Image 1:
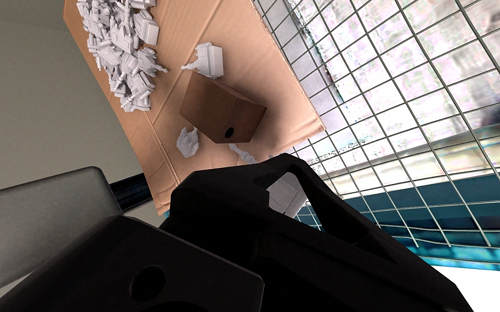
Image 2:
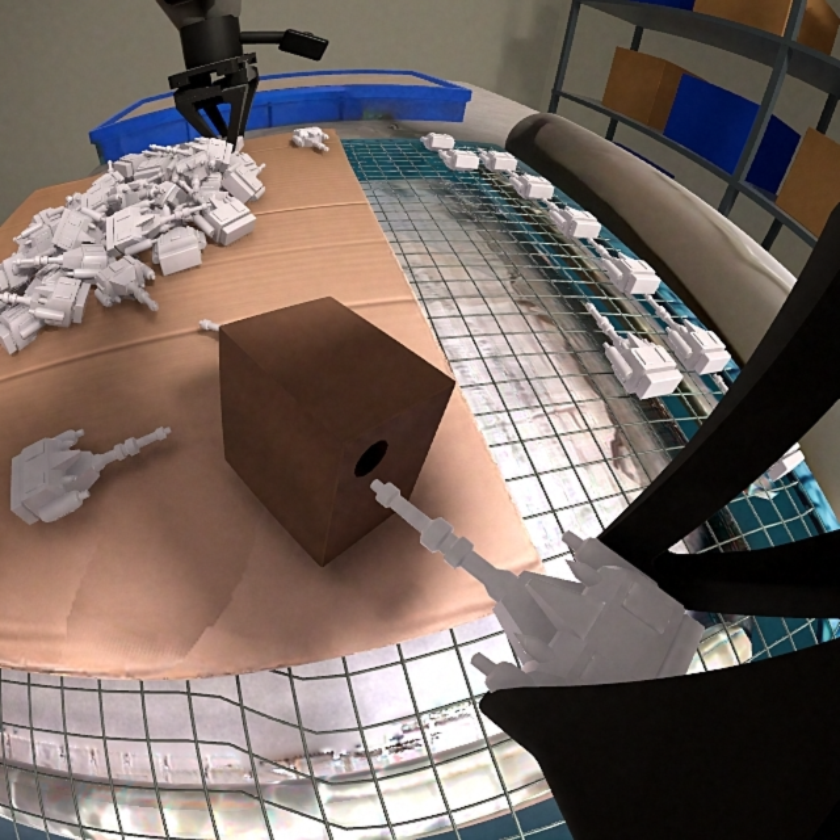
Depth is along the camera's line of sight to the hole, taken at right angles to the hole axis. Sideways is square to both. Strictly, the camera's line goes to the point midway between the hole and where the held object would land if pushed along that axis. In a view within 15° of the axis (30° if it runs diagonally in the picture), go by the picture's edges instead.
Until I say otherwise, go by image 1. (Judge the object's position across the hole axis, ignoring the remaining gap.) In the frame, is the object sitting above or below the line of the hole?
Below
